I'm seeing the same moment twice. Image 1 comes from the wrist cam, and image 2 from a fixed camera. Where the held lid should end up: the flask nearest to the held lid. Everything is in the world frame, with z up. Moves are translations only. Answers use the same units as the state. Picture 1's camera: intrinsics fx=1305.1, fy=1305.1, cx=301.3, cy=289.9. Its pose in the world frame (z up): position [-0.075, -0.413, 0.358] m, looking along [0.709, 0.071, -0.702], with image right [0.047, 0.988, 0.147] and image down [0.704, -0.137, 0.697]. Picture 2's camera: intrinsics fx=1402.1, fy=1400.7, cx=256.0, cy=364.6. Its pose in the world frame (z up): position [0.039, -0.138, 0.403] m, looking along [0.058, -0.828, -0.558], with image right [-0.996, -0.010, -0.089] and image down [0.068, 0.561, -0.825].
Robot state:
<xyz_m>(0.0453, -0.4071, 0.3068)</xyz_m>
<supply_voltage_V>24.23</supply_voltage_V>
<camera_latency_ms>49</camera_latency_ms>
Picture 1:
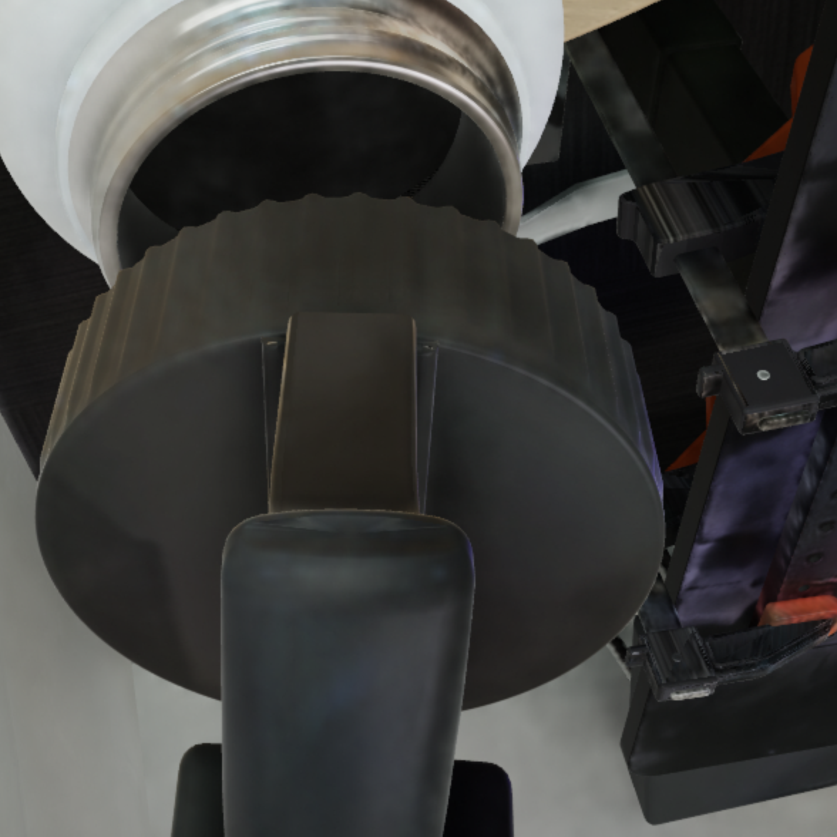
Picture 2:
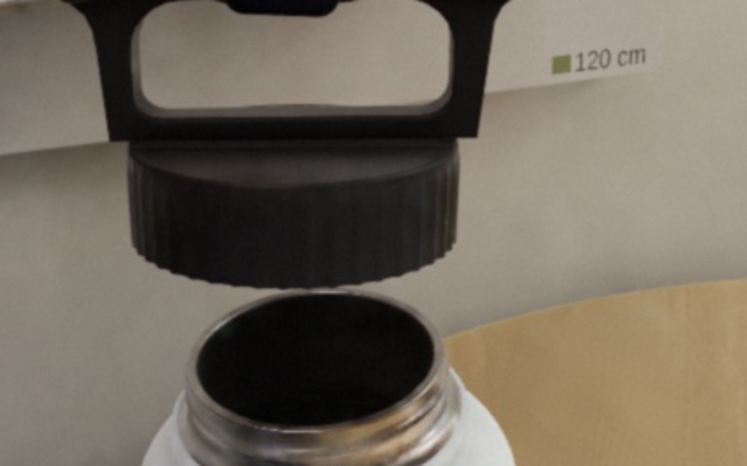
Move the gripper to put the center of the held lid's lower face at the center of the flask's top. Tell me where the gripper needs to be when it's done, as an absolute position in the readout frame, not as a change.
(0.0430, -0.4065, 0.2769)
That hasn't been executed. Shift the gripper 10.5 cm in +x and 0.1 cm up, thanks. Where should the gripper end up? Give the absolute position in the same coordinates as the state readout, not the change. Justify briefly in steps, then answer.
Now at (0.0453, -0.4071, 0.3068)
Move by (0.1050, 0.0000, 0.0010)
x: 0.0453 + 0.1050 = 0.1503
y: -0.4071 + 0.0000 = -0.4071
z: 0.3068 + 0.0010 = 0.3078
Answer: (0.1503, -0.4071, 0.3078)
